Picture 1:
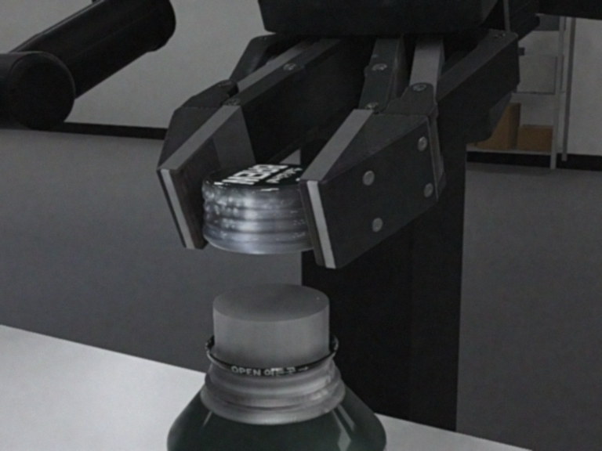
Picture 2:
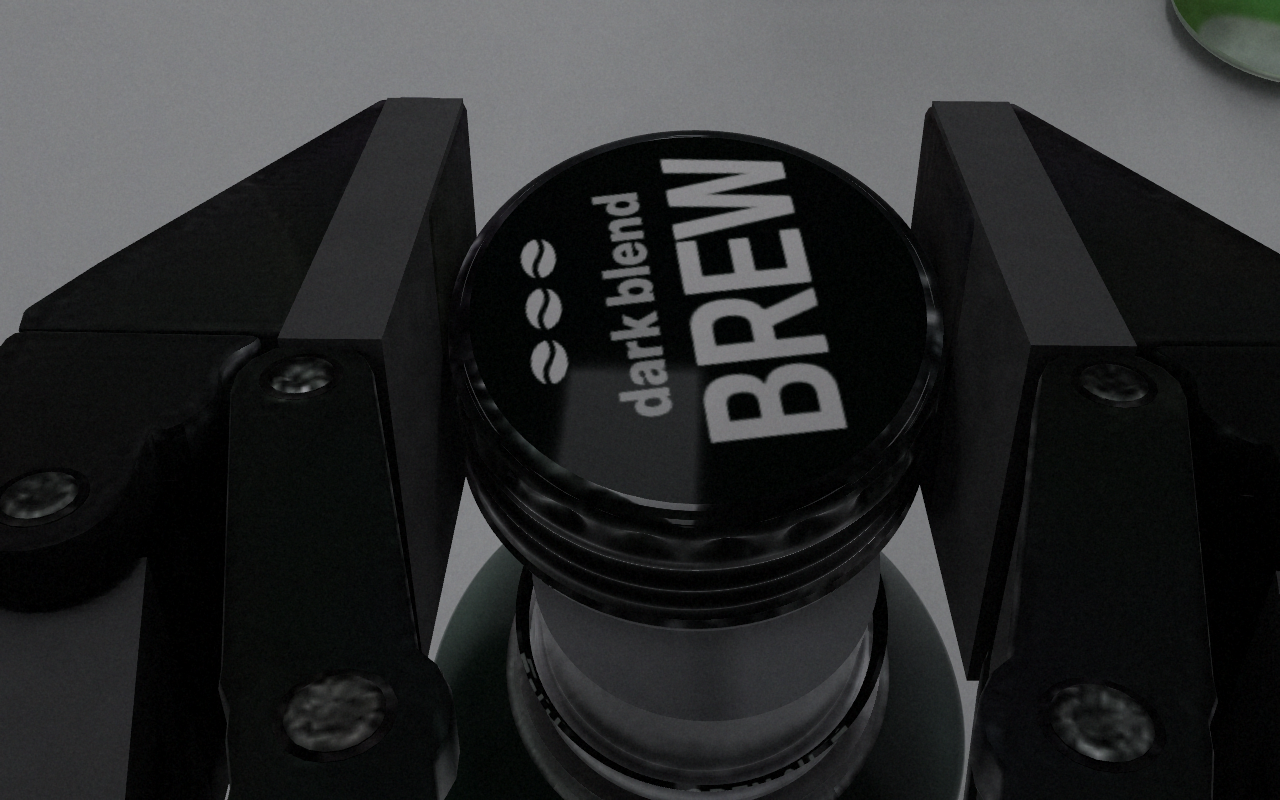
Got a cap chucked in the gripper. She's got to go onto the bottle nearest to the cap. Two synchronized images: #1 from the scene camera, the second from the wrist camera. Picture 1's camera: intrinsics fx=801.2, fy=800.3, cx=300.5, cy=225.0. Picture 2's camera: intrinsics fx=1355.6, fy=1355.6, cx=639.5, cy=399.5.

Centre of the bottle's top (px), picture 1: (271, 301)
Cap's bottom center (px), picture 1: (271, 236)
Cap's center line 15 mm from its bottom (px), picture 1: (270, 184)
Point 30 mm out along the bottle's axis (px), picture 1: (268, 200)
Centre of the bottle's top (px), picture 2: (705, 552)
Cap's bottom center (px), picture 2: (691, 429)
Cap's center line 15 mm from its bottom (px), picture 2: (695, 324)
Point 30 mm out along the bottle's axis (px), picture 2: (715, 381)
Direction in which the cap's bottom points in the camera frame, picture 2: [0.02, 0.55, 0.84]
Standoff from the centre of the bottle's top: 20.0 mm
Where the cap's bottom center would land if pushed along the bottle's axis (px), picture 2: (688, 536)
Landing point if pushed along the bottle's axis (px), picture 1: (273, 303)
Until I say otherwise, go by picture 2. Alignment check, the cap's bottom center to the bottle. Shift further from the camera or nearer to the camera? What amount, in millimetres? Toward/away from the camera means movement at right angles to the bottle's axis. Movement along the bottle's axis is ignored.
Nearer, 1.6 mm
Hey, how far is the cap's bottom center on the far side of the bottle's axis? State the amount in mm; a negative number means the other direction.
1.6
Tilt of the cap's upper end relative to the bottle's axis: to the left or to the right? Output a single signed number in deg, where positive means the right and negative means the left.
0
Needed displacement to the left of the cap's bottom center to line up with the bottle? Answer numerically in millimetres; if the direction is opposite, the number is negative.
-1.7
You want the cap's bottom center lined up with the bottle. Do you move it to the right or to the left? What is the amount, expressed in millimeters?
Right, 1.7 mm
